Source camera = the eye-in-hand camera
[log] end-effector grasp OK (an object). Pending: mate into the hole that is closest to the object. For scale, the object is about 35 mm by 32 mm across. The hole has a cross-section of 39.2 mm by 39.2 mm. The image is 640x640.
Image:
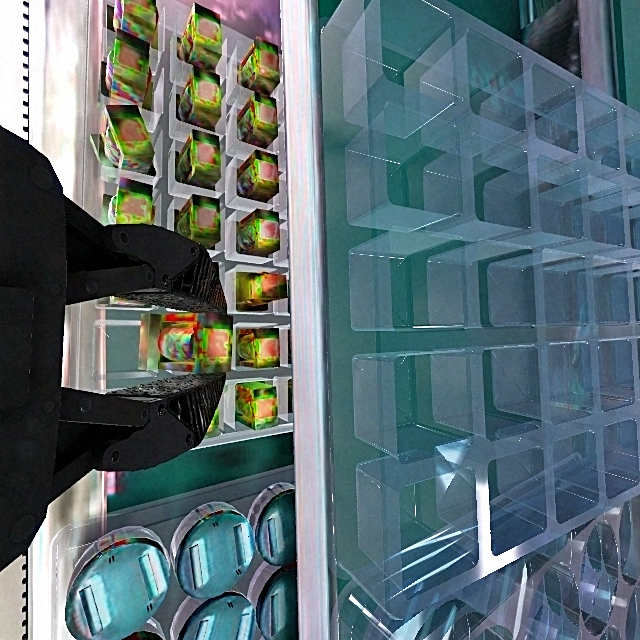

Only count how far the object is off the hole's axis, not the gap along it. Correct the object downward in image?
Yes
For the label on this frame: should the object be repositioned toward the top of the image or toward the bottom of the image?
Bottom
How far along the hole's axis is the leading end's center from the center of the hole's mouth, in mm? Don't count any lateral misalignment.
Hard to tell from nearly end-on: about 25 to 53 mm. A side view would settle it.
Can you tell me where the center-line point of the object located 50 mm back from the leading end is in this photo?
(216, 343)
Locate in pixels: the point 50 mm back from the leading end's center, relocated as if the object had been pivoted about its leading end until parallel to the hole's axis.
(181, 342)
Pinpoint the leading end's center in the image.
(162, 341)
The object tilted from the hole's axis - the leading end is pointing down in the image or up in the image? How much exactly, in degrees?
Up, 1°
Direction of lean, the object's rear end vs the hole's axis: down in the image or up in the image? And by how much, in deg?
Down, 1°
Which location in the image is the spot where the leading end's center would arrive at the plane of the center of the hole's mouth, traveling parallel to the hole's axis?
(153, 341)
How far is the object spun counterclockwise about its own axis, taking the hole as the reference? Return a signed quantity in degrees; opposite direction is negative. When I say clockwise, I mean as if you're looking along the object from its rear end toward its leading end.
-2
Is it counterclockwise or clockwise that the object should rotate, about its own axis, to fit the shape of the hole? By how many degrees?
Counterclockwise, 2°
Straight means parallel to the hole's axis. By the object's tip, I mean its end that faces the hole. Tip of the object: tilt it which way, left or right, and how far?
22° to the right
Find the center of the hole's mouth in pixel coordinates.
(127, 349)
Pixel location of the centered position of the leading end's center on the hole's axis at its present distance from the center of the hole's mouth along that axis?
(133, 350)
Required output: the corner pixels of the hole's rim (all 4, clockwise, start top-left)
(93, 319), (159, 320), (158, 377), (91, 381)
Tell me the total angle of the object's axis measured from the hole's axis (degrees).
22°
